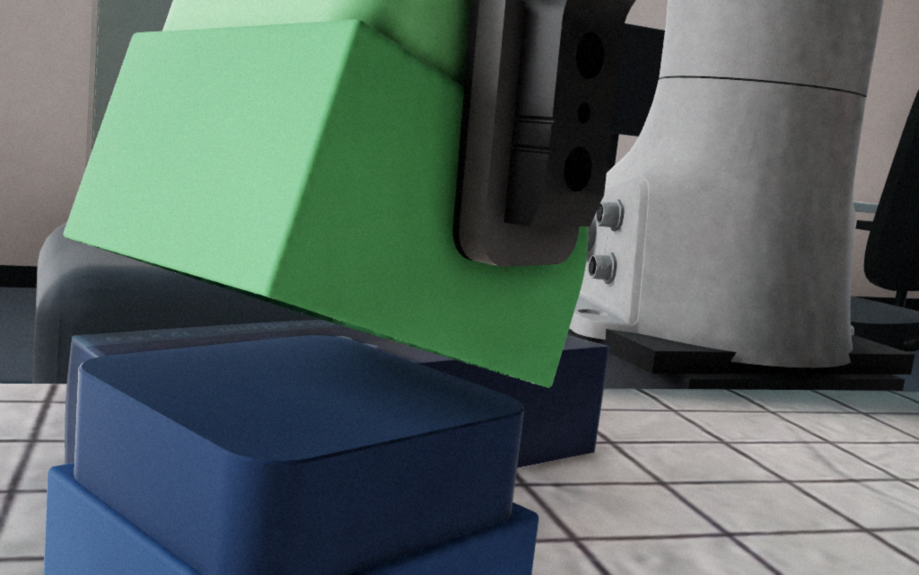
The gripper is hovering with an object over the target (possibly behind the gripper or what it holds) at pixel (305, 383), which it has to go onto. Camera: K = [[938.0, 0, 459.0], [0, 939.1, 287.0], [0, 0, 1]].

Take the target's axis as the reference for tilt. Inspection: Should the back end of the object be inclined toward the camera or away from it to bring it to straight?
The back end should be inclined 12° toward the camera.

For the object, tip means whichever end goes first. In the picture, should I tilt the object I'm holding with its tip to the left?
No

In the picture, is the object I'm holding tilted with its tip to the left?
Yes
